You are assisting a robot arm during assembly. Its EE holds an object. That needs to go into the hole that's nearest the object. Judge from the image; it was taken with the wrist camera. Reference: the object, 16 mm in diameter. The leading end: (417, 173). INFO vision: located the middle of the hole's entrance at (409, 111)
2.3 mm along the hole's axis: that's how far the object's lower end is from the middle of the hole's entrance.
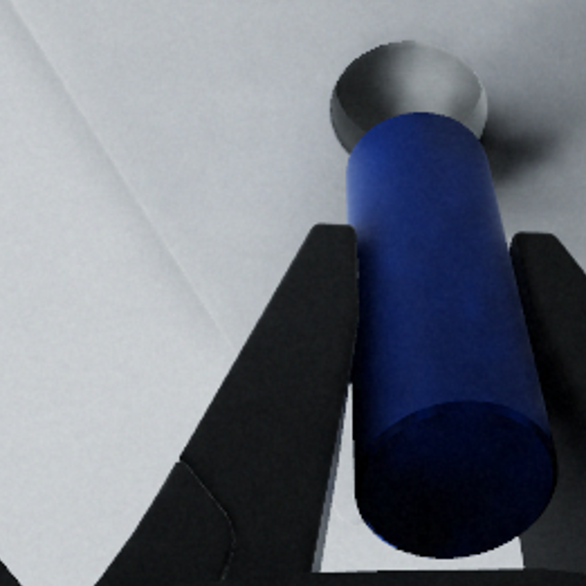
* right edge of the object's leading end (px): (488, 170)
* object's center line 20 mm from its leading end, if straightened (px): (418, 280)
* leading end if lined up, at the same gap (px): (409, 121)
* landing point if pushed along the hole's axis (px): (417, 162)

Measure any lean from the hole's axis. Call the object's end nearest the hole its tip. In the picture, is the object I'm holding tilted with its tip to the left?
Yes

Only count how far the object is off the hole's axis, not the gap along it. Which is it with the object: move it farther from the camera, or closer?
Move it closer to the camera, 7 mm.

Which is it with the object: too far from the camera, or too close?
Too far from the camera, 7 mm.

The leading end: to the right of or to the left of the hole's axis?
right

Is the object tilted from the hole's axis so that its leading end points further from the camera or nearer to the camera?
further
